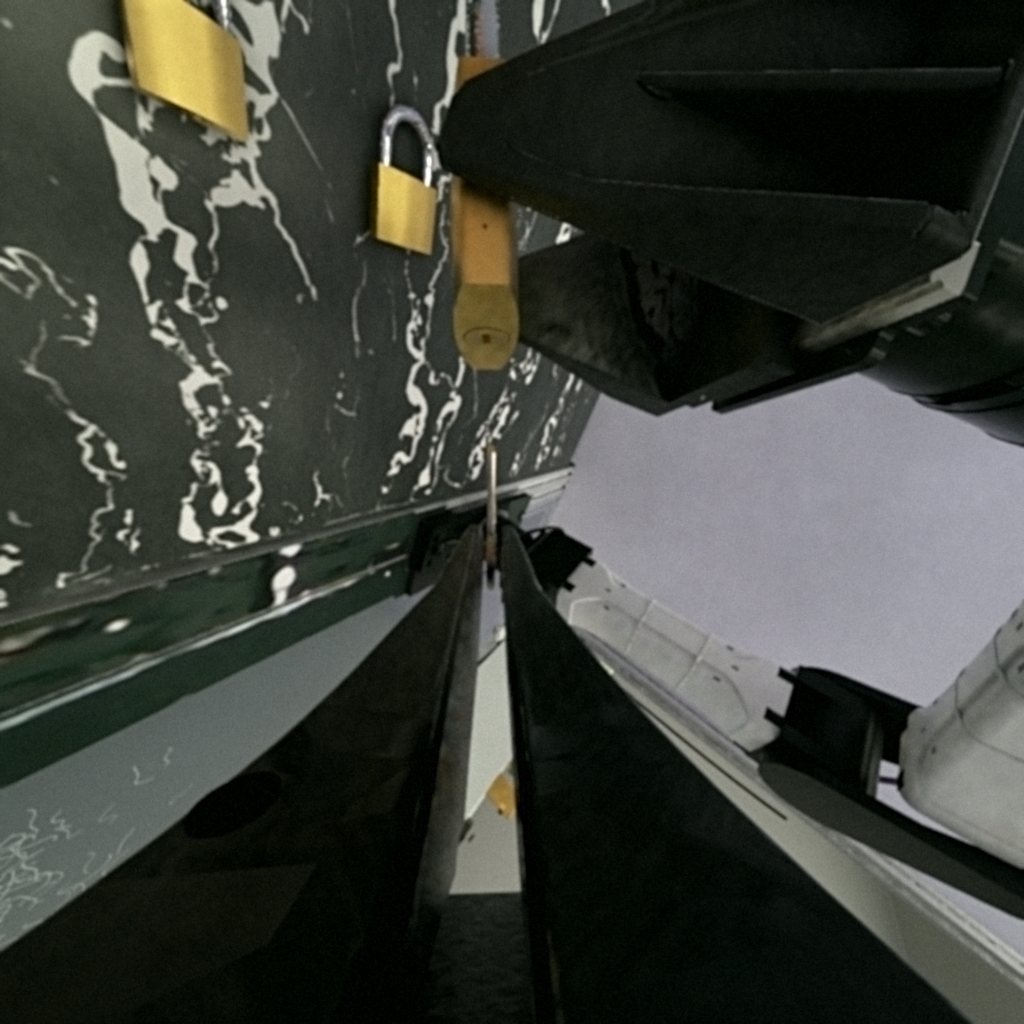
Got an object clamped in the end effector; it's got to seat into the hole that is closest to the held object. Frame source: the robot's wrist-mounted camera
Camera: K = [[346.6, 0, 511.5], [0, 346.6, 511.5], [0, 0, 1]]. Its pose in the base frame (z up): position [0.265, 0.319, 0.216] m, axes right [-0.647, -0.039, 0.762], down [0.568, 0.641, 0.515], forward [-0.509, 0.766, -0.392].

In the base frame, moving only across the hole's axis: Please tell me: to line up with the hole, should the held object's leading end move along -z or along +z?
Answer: +z
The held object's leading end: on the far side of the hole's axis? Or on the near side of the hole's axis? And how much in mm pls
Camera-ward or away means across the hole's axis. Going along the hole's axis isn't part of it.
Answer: 6.7 mm to the far side
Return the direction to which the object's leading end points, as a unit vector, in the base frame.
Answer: [-0.48, -0.76, -0.44]
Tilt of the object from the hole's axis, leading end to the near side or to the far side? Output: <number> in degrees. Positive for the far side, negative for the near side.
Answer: -5
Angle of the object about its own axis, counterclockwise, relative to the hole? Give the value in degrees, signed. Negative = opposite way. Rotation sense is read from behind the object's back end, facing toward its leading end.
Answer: +4
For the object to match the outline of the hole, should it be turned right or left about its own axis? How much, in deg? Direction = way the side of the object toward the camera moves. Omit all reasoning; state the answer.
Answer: 4° right
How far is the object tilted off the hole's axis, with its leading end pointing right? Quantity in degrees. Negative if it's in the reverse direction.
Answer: +1
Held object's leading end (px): (490, 445)
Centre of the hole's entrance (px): (486, 339)
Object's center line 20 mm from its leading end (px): (491, 516)
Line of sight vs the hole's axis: 68°
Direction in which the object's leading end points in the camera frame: [0.01, -0.99, -0.16]
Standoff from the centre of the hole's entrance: 26.1 mm
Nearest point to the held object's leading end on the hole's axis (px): (488, 443)
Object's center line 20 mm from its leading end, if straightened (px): (491, 517)
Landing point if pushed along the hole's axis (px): (489, 349)
